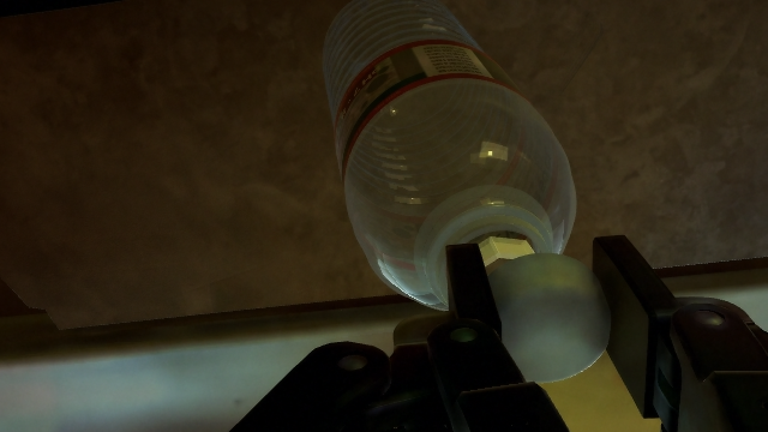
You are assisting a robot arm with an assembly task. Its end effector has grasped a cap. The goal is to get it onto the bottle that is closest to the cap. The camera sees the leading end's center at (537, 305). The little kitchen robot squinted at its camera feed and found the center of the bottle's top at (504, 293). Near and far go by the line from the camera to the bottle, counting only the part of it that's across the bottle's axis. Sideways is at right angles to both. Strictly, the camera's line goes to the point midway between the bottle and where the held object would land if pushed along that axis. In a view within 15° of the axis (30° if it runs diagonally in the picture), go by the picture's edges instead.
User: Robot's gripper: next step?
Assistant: Tilt the cap's rear end 7.4 deg right, pivoting on its leading end. Shift the cap 0.5 cm left. Then push it straight on.
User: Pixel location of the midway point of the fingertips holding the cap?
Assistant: (533, 281)
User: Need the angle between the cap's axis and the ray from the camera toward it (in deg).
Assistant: 39.4
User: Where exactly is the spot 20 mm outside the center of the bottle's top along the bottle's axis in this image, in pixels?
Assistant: (530, 347)
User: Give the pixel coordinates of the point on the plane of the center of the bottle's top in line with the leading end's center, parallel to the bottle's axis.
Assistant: (523, 279)
